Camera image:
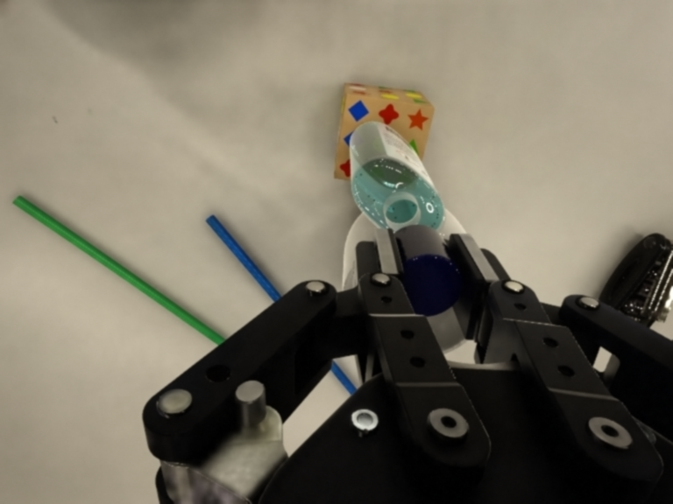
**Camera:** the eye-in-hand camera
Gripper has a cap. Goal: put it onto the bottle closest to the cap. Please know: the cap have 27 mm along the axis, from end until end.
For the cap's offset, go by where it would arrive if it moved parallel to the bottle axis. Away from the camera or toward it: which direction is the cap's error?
Away from the camera.
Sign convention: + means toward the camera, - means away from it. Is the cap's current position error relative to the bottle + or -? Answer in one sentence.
The error is -.
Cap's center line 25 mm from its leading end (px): (426, 285)
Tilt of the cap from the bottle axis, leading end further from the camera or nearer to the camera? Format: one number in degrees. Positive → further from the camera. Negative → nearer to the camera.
0
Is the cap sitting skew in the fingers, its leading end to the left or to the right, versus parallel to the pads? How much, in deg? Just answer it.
0 deg
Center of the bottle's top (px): (400, 208)
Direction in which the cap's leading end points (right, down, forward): [0.00, -0.45, 0.89]
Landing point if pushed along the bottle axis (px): (404, 219)
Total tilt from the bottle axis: 1 deg
